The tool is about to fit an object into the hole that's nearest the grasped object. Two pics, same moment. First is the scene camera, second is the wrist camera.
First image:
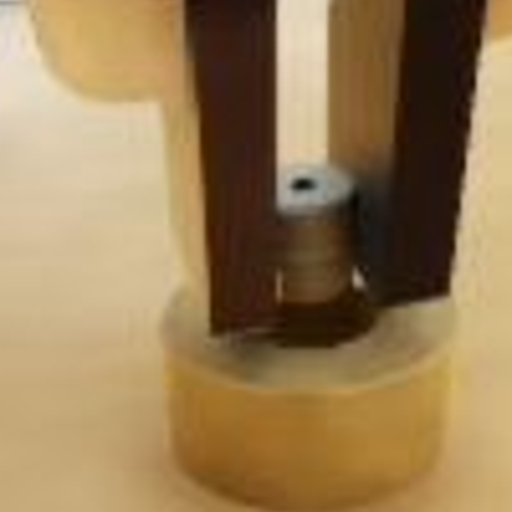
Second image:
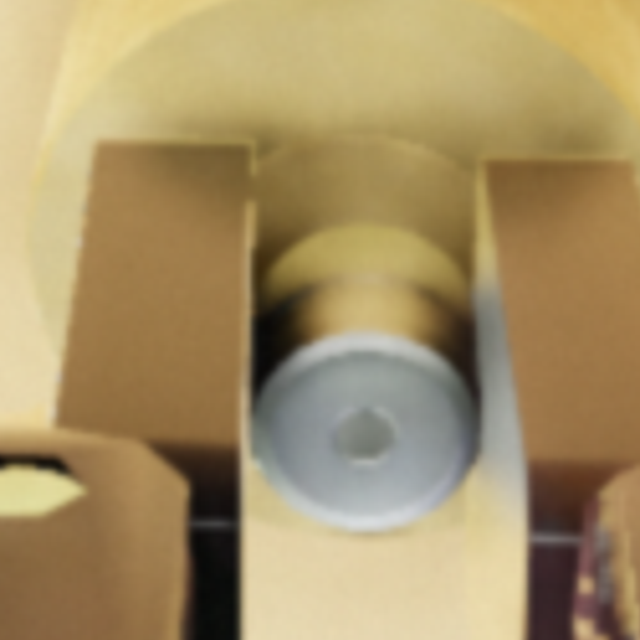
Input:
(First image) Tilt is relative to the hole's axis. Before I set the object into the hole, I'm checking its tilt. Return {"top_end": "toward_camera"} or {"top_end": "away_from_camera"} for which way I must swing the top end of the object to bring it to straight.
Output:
{"top_end": "away_from_camera"}
